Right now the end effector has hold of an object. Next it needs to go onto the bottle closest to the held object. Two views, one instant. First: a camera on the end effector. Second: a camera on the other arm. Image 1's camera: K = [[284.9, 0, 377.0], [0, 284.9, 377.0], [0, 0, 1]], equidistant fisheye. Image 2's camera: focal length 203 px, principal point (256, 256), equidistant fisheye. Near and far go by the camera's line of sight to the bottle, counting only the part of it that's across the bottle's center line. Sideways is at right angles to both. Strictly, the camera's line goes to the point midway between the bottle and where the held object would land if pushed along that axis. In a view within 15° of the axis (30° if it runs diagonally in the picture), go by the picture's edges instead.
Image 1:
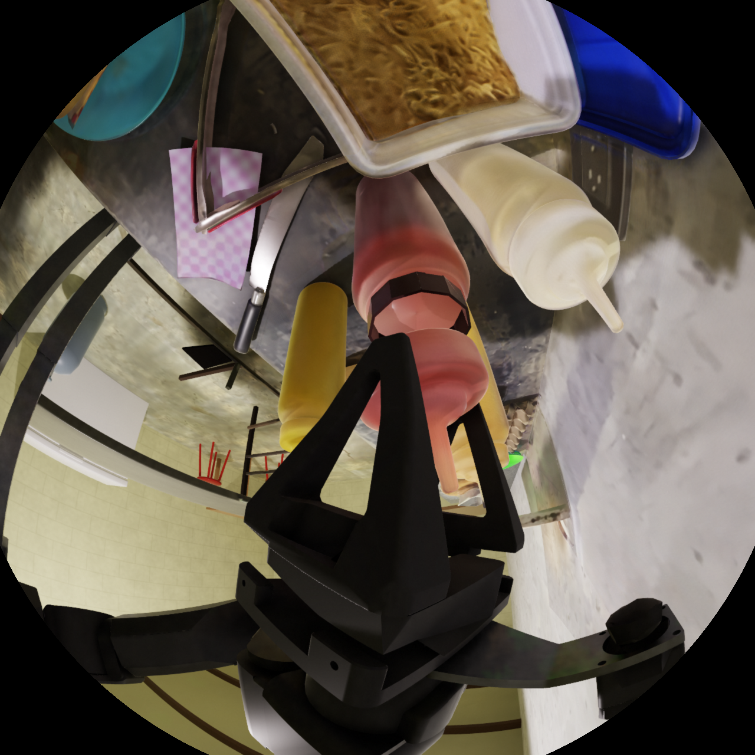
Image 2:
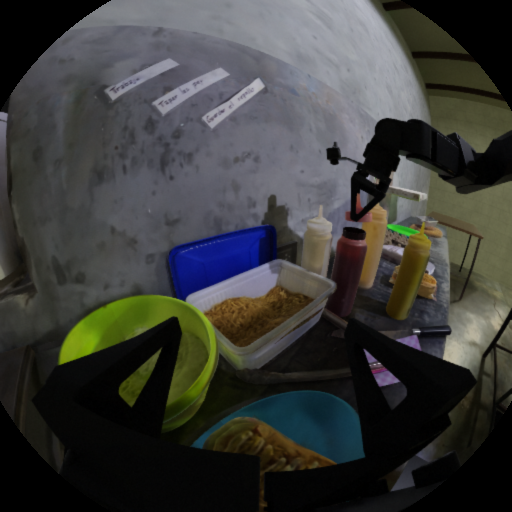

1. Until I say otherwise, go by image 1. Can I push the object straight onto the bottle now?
Not yet. Tilt the object's tail end 7° to the left, pivoting on its leading end. Shift the object 5 mm to the right and 2 mm toward the viewer. Then slide it straight on.
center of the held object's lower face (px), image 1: (416, 372)
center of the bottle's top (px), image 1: (421, 331)
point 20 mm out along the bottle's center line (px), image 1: (427, 364)
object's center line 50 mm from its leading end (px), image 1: (447, 482)
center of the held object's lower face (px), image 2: (358, 220)
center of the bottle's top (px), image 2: (354, 230)
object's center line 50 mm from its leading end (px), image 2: (358, 195)
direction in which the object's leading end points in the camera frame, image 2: [0.08, 0.95, 0.31]
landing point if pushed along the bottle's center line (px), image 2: (357, 230)
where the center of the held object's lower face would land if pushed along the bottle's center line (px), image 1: (410, 336)
